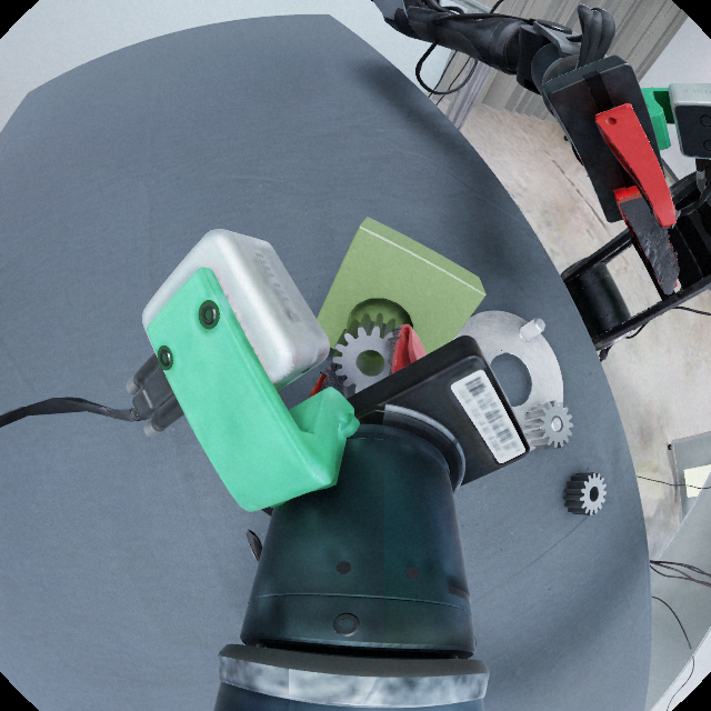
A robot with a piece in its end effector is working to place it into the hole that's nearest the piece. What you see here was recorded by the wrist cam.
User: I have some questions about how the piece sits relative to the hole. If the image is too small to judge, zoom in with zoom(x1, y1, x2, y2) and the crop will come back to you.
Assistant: zoom(300, 270, 420, 390)
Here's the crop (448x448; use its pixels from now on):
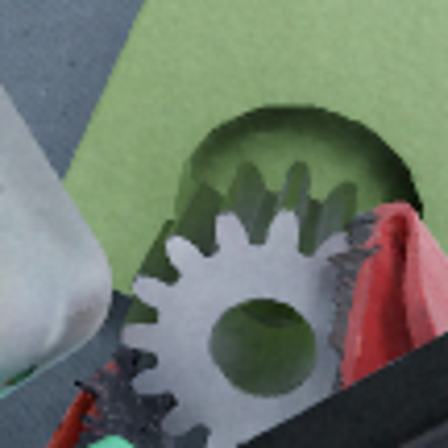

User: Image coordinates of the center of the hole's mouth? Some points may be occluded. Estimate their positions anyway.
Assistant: [297, 218]

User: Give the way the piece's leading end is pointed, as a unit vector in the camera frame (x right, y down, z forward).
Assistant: [0.15, -0.39, 0.91]

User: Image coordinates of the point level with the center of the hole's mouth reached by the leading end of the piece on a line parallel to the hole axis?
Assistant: [292, 232]

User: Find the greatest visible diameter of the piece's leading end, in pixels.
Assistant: 258 px

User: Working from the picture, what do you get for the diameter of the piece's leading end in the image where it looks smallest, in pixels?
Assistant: 238 px

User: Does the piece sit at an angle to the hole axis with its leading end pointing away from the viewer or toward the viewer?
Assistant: away

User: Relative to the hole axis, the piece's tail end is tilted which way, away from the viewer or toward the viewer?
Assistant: toward

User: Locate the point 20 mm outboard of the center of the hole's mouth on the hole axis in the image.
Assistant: [282, 280]

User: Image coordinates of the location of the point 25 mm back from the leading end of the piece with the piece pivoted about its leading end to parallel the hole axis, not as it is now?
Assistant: [255, 376]

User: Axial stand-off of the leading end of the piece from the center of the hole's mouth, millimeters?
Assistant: 16.9 mm

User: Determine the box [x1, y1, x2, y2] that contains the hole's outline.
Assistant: [175, 105, 423, 322]

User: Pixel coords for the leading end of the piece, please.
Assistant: [279, 284]

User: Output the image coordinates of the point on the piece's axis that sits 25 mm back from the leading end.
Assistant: [263, 347]

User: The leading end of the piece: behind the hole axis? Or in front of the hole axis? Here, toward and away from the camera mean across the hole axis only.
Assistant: behind

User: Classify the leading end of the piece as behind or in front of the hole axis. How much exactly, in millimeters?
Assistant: behind, 3.0 mm
